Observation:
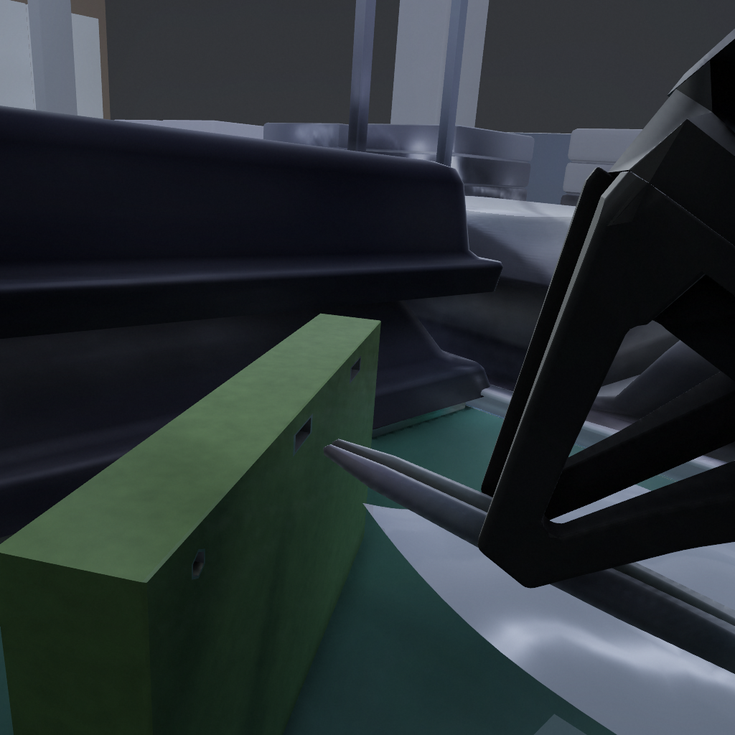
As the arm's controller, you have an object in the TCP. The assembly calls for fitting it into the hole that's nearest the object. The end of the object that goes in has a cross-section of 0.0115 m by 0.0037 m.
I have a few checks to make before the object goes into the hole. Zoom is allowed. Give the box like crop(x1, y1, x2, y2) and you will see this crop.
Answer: crop(250, 320, 520, 590)
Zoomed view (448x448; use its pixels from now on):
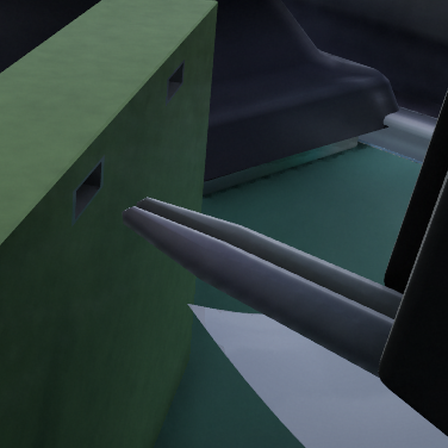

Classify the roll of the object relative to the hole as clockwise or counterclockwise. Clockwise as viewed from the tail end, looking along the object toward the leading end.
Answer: clockwise

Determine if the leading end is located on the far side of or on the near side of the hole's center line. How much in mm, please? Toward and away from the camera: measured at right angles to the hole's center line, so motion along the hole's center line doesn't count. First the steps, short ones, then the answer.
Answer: Leading end at (127, 206), hole at (88, 189)
Gap along the axis ≈ 7.1 mm
Pushed straight in, it lands at (80, 199)
Its miss has a component of 6.5 px to the near side
Scale that way ≈ 1.83 px/mm
Offset = 6.5 / 1.83 = 3.6 mm
=> 3.6 mm to the near side

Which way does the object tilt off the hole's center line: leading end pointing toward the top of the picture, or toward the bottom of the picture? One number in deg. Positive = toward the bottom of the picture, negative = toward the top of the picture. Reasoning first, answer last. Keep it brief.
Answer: Leading end at (127, 206)
30 mm back along its center line: (321, 299)
If it were straight, that would be at (338, 239)
The difference has a component of 62.1 px toward the bottom of the picture
At about 7.34 px/mm, that's 62.1 / 7.34 = 8.5 mm
Its tail end leans asin(8.5 / 30) = 16° that way, so its leading end points toward the top of the picture
=> -16

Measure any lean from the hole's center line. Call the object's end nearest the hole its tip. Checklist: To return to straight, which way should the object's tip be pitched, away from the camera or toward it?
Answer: The tip should be pitched 3° away from the camera.

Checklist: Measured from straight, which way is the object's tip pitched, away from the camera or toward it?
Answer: The tip is pitched 3° toward the camera.
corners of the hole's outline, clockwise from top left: (101, 160), (100, 187), (75, 219), (76, 191)
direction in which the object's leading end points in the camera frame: [-0.90, -0.41, 0.15]
